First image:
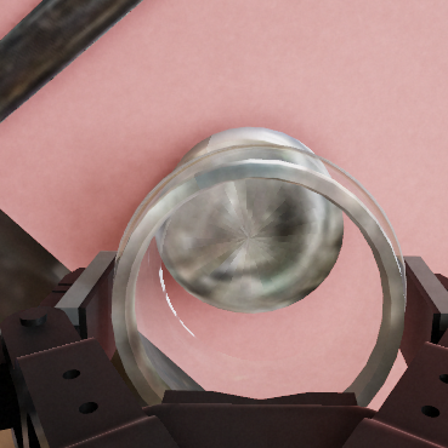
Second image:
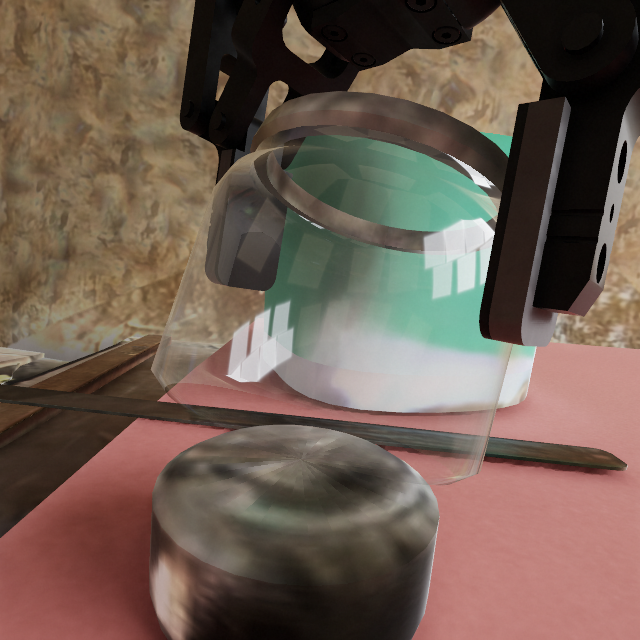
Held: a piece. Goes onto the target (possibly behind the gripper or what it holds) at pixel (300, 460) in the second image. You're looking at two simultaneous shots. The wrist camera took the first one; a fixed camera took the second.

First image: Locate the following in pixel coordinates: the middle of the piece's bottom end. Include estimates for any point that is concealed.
(261, 262)

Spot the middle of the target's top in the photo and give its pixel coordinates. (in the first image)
(247, 237)

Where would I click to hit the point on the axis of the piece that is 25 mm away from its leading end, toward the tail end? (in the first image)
(260, 276)

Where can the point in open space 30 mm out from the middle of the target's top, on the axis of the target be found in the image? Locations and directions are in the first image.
(243, 278)

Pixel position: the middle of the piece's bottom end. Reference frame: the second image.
(310, 425)

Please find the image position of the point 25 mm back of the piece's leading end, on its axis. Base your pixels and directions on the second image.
(340, 325)

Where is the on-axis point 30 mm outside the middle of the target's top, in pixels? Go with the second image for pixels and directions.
(311, 345)

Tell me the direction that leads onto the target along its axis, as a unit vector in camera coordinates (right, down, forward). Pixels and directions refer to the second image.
[-0.09, 0.99, 0.13]

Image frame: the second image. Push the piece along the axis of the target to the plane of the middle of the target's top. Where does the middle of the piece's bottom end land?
(305, 472)

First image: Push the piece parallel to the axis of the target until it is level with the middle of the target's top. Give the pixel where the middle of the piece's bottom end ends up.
(262, 247)

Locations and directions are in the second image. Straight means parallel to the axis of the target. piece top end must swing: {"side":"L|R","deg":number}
{"side":"L","deg":11.6}

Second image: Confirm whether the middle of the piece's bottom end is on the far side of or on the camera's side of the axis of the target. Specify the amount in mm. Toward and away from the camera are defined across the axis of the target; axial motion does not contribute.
6.3 mm to the camera's side

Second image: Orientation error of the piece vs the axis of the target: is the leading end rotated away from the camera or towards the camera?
towards

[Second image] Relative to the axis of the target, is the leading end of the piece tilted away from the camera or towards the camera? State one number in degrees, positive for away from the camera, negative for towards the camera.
-13.4

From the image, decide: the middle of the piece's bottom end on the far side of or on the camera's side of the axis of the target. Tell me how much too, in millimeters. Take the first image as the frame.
3.5 mm to the far side

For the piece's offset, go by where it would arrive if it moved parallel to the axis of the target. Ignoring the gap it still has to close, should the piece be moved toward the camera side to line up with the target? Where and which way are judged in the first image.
Yes
